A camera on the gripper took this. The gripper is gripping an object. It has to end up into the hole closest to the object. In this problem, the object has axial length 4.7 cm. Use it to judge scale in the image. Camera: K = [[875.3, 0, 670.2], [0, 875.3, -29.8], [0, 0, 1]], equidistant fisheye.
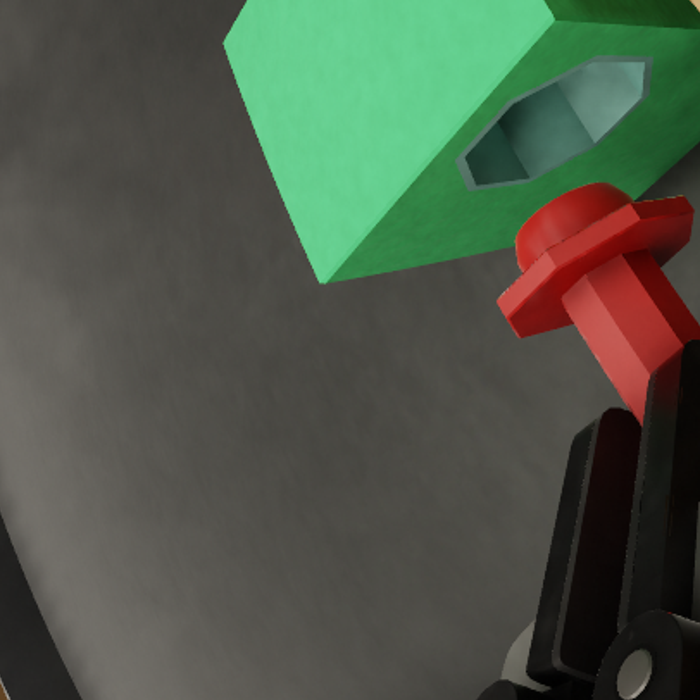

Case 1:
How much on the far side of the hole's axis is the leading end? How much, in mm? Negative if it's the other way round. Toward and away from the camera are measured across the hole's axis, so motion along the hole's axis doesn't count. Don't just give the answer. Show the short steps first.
Leading end at (565, 215), hole at (558, 126)
Gap along the axis ≈ 14.2 mm
Pushed straight in, it lands at (515, 133)
Its miss has a component of 15.9 px nearer to the camera
Scale that way ≈ 2.53 px/mm
Offset = 15.9 / 2.53 = 6.3 mm
Final answer: -6.3
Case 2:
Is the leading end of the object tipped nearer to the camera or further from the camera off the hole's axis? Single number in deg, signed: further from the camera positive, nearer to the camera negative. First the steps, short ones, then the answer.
Leading end at (565, 215)
20 mm back along its center line: (643, 336)
If it were straight, that would be at (642, 338)
The difference has a component of 1.3 px nearer to the camera
At about 0.89 px/mm, that's 1.3 / 0.89 = 1.5 mm
Its back end leans asin(1.5 / 20) = 4° that way, so its leading end points further from the camera
Final answer: 4
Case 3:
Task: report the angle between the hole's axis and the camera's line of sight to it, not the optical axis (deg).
69 deg
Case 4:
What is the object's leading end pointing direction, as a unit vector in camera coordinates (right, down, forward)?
[-0.54, -0.68, 0.49]
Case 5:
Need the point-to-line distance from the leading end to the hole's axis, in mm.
8.7 mm
